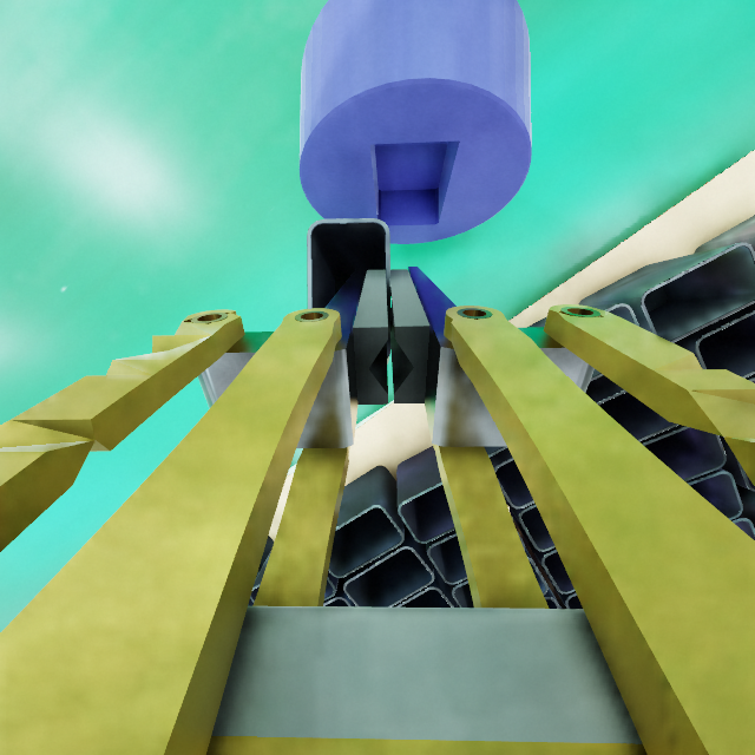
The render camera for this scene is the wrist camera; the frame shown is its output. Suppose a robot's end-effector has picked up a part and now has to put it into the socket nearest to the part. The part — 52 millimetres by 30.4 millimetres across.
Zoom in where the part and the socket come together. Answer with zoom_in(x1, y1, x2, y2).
zoom_in(180, 0, 530, 350)
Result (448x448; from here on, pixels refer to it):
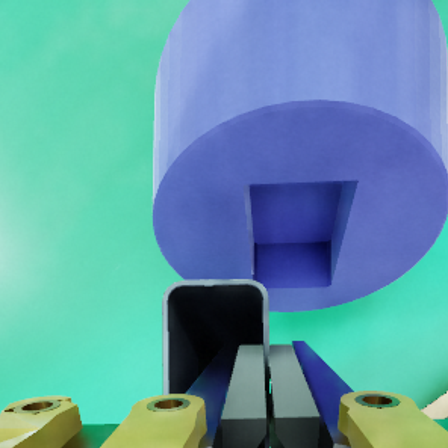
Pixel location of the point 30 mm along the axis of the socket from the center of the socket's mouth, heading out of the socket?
(295, 328)
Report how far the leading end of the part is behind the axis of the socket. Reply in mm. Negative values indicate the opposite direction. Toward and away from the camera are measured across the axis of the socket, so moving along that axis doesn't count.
-0.6
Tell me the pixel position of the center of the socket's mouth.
(295, 245)
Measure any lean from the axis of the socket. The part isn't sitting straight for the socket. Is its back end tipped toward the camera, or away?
Away
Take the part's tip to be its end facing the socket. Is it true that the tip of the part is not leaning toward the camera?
No
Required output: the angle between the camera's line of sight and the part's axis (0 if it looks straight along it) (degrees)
66.0°
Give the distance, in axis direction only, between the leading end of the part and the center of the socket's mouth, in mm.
27.1 mm
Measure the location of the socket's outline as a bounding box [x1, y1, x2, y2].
[242, 180, 358, 289]
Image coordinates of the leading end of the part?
(224, 319)
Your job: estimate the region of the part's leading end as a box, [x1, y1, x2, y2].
[169, 277, 261, 347]
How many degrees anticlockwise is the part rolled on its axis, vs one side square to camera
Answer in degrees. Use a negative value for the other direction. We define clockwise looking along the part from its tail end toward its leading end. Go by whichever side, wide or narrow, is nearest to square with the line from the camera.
5.4
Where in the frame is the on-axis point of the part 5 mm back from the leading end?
(224, 333)
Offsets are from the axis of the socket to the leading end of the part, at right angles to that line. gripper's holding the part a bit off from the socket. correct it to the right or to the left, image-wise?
to the right
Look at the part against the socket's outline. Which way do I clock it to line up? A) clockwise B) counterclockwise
B
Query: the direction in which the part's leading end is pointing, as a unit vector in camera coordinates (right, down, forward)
[-0.01, -1.00, 0.02]
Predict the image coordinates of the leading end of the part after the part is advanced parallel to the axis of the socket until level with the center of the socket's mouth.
(224, 244)
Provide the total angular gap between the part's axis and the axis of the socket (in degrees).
2.0°
